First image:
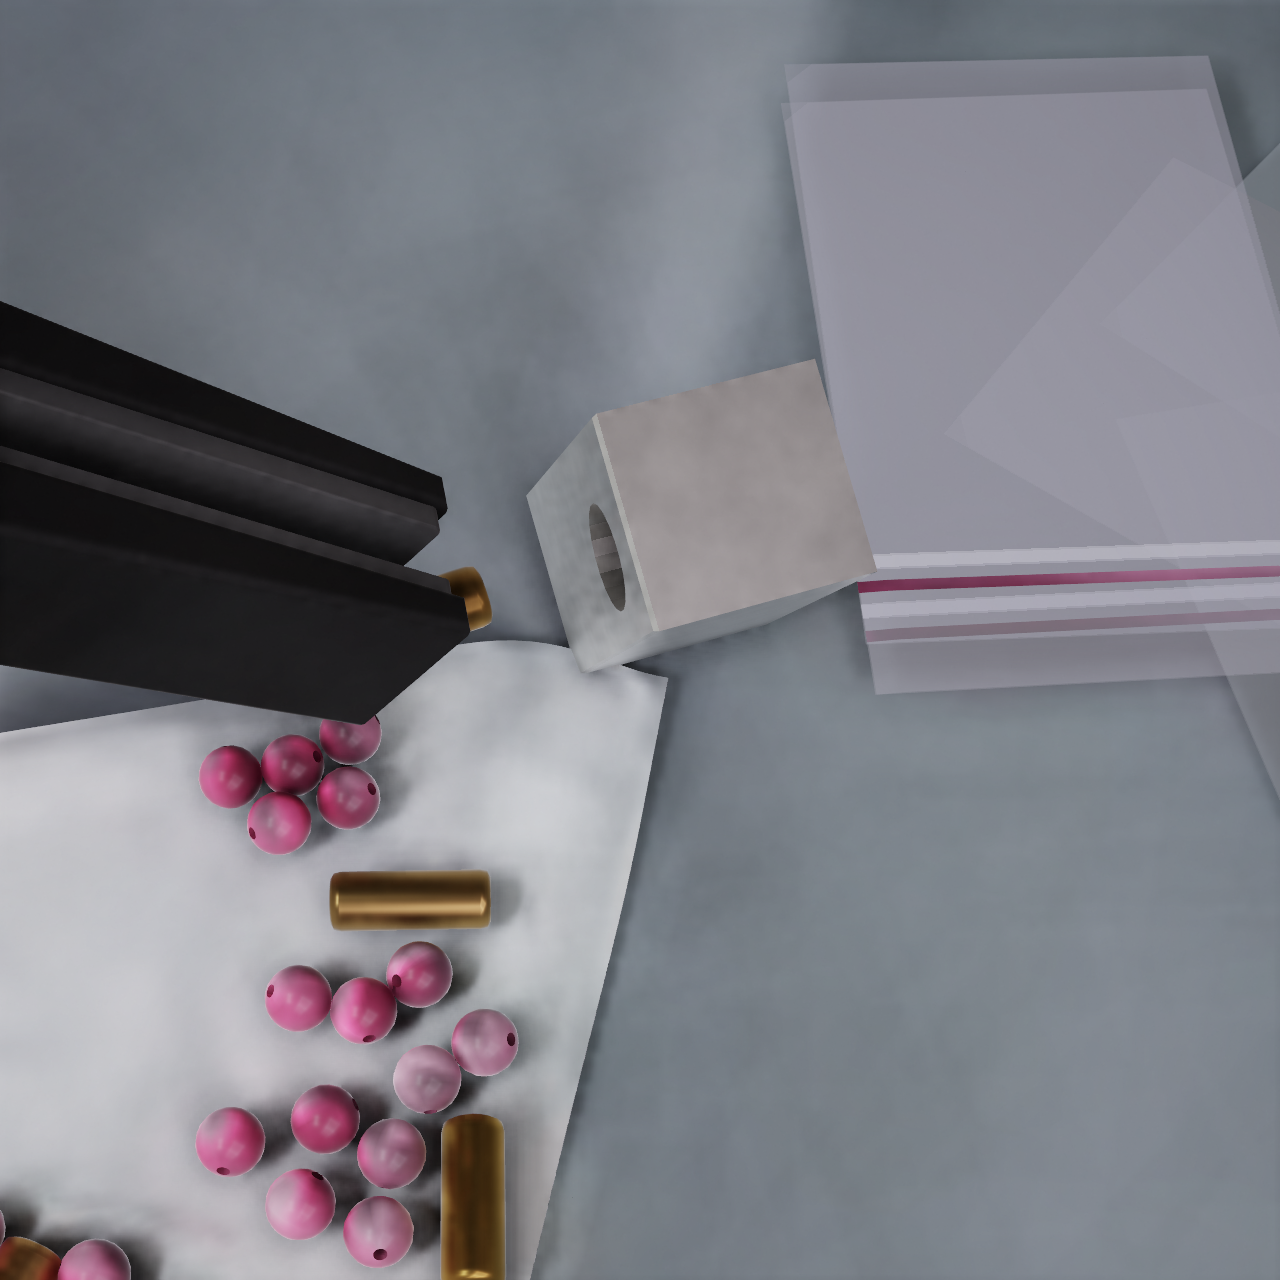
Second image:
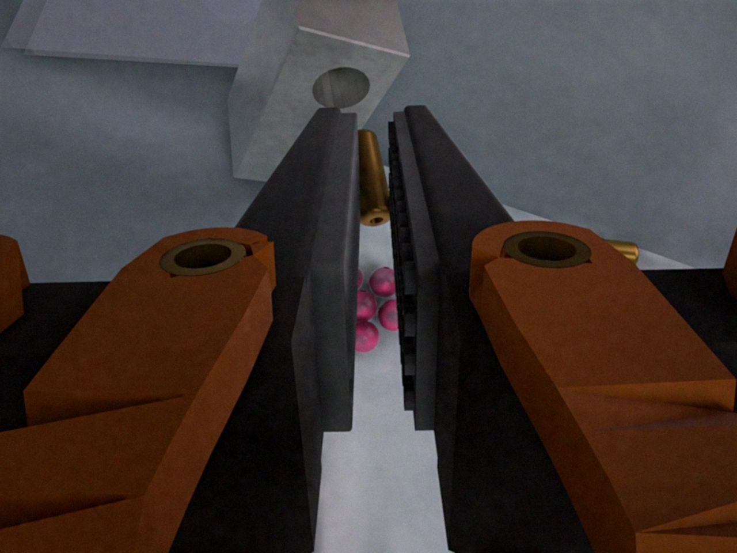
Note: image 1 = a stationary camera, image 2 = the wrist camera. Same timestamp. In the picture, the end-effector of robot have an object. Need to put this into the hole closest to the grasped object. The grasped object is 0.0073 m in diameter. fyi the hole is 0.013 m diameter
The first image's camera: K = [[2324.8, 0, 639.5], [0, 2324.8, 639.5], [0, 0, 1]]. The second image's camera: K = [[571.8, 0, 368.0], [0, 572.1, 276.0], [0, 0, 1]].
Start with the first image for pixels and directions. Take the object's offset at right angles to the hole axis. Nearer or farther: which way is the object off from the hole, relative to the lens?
Nearer
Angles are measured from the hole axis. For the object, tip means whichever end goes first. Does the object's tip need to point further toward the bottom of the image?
Yes
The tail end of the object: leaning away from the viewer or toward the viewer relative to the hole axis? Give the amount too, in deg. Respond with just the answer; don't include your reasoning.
away, 3°
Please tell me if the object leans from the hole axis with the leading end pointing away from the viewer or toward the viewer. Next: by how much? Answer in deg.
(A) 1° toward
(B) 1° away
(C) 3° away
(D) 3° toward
D
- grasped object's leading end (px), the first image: [484, 593]
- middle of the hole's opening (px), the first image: [607, 557]
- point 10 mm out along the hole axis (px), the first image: [526, 579]
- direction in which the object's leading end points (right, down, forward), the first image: [0.94, -0.31, 0.16]
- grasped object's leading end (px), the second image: [359, 137]
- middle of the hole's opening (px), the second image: [341, 88]
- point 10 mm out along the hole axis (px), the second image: [347, 124]
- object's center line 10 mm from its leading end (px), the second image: [368, 178]
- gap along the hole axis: 16 mm
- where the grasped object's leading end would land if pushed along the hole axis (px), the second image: [349, 80]
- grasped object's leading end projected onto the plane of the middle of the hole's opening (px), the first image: [612, 559]
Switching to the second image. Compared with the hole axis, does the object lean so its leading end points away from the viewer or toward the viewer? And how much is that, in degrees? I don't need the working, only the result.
toward, 4°
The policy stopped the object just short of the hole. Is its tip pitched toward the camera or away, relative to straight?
Its tip is pitched toward the camera.
